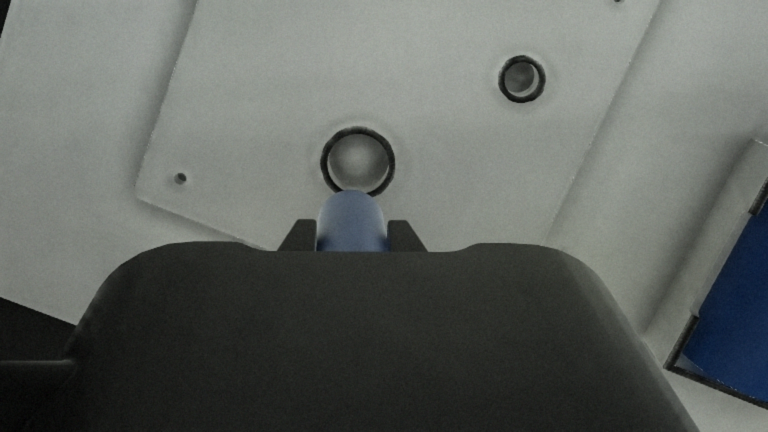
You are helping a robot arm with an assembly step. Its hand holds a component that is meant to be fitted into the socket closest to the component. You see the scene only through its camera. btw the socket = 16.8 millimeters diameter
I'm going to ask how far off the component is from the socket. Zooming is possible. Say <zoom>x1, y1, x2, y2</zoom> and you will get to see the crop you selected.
<zoom>270, 100, 450, 280</zoom>
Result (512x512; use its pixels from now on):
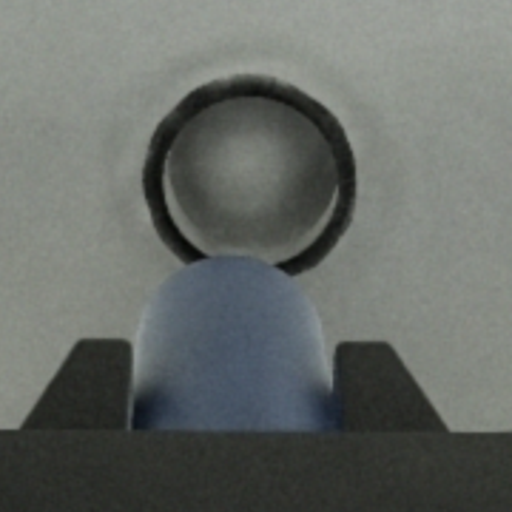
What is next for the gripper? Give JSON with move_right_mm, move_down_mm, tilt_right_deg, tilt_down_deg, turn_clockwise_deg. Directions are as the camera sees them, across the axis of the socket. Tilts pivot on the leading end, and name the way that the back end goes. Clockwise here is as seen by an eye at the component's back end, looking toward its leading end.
{"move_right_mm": 0.4, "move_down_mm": -6.1, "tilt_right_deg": -3, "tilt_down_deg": 0, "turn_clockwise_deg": 0}
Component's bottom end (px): (229, 343)
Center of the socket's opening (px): (250, 183)
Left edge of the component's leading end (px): (136, 344)
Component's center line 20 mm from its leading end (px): (232, 419)
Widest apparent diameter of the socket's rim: 175 px
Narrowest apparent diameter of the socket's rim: 170 px
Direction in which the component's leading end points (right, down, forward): [-0.05, -0.28, 0.96]
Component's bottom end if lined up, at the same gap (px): (233, 273)
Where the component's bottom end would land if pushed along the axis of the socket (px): (247, 244)
